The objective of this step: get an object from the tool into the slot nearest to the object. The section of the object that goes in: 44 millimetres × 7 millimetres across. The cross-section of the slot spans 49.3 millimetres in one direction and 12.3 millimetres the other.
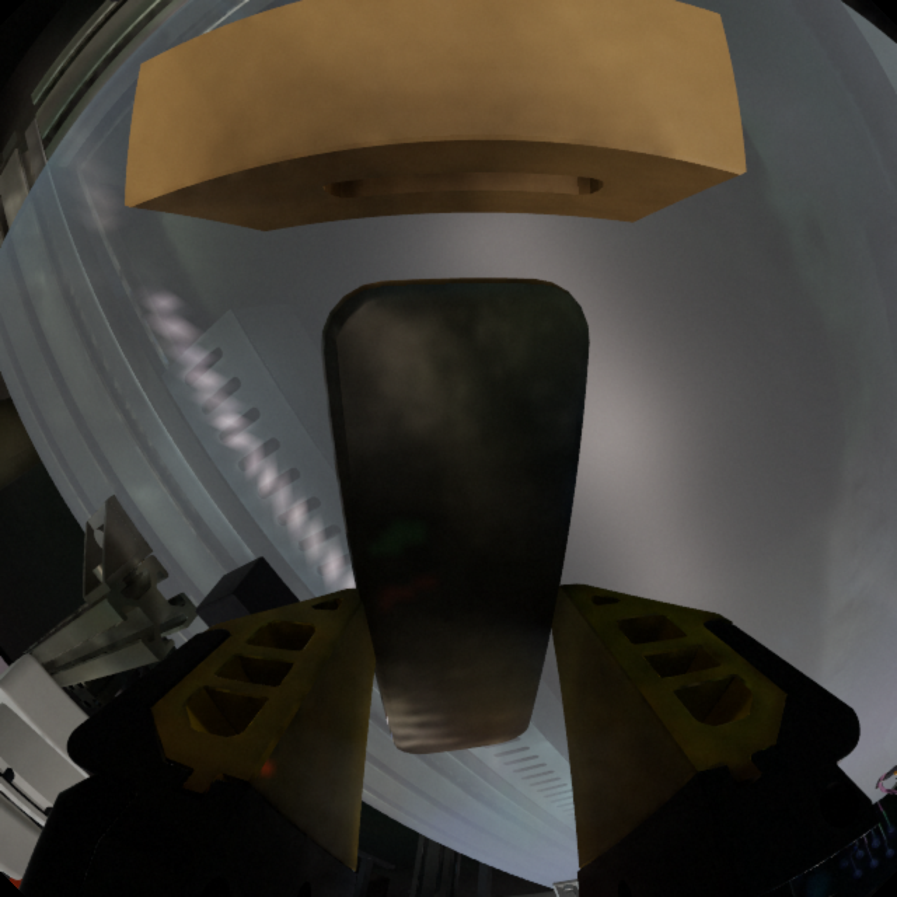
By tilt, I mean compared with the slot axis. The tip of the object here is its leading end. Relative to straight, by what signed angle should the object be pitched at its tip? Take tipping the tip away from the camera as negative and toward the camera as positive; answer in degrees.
-4°
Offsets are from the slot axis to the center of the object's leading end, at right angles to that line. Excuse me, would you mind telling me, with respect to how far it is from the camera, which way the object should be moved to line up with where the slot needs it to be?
Farther from the camera
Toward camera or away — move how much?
9.0 mm away from the camera.
